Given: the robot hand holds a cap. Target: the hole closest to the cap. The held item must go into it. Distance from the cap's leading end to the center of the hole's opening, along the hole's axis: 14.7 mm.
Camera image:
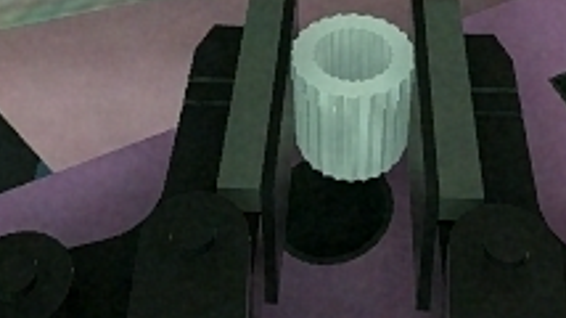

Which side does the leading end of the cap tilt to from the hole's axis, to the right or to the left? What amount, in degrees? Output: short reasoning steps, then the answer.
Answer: Leading end at [351, 144]
10 mm back along its center line: [352, 93]
If it were straight, that would be at [343, 99]
The difference has a component of 10.3 px to the right
At about 7.16 px/mm, that's 10.3 / 7.16 = 1.4 mm
Its back end leans asin(1.4 / 10) = 8° that way, so its leading end points to the left
Answer: Left, 8°

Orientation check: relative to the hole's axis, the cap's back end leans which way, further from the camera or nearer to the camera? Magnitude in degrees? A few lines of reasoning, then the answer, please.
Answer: If it were straight, the cap would be seen about 38° from end-on
It's seen about 44° from end-on
Its back end leans 44 - 38 = 6° further from the camera, so its leading end points nearer to the camera
Answer: Further, 6°

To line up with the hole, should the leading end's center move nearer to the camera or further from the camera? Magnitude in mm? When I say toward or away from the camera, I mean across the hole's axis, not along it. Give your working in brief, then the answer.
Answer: Leading end at [351, 144], hole at [330, 206]
Gap along the axis ≈ 14.7 mm
Pushed straight in, it lands at [362, 205]
Its miss has a component of 5.4 px nearer to the camera
Scale that way ≈ 5.67 px/mm
Offset = 5.4 / 5.67 = 1.0 mm
Answer: Further, 1.0 mm

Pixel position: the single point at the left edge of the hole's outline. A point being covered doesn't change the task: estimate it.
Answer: [275, 217]

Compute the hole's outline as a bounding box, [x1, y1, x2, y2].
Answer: [274, 159, 385, 257]

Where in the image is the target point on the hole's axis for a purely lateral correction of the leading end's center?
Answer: [317, 146]
